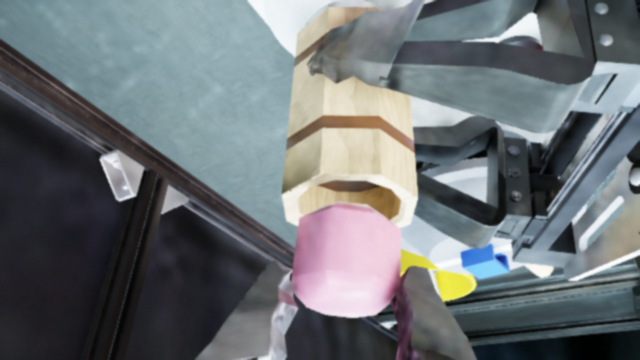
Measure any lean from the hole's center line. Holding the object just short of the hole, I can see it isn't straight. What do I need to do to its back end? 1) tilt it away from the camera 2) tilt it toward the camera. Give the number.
2

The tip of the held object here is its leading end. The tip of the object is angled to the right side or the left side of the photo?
It is angled to the right side.

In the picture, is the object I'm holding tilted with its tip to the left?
No

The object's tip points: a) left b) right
b

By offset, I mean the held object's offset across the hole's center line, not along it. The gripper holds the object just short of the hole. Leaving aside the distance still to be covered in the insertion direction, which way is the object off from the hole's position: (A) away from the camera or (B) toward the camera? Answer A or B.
B

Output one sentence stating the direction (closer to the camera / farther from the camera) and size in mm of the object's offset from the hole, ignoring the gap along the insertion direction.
The object is 18 mm closer to the camera.
